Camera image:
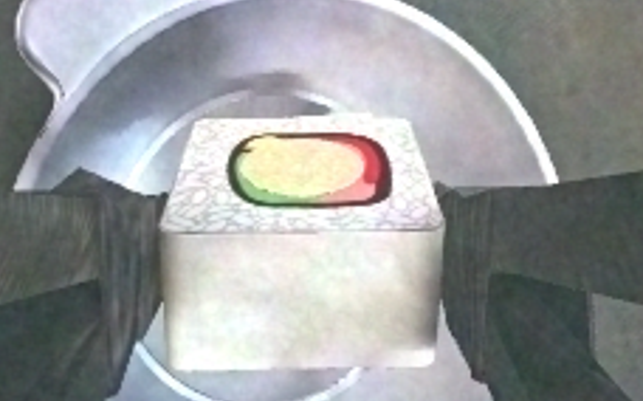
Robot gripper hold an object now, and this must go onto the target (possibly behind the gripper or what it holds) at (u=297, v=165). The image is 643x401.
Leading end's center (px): (302, 178)
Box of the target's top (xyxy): [212, 110, 378, 224]
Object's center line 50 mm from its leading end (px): (305, 350)
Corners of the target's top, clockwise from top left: (212, 122), (369, 110), (378, 206), (219, 224)
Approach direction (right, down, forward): [-0.25, 0.16, 0.96]

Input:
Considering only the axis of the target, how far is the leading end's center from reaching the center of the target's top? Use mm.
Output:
Can't tell exactly when looking along the axis: probably 3 to 21 mm. A look from the side would settle it.
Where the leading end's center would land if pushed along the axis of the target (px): (291, 176)

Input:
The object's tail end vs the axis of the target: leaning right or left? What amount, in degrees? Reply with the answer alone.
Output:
Left, 10.9 degrees

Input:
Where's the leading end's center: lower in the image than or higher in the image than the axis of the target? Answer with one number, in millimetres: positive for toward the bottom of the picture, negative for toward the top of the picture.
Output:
2.3

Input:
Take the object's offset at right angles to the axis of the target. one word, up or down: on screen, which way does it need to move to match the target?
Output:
up

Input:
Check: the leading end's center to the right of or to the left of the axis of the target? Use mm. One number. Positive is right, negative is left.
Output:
-1.3

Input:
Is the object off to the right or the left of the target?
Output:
It's off to the left.

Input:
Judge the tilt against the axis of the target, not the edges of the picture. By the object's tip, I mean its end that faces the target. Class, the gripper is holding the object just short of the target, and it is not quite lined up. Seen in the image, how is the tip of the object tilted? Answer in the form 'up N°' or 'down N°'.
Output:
up 25.6°

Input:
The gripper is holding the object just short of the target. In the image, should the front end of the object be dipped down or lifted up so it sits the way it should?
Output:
down
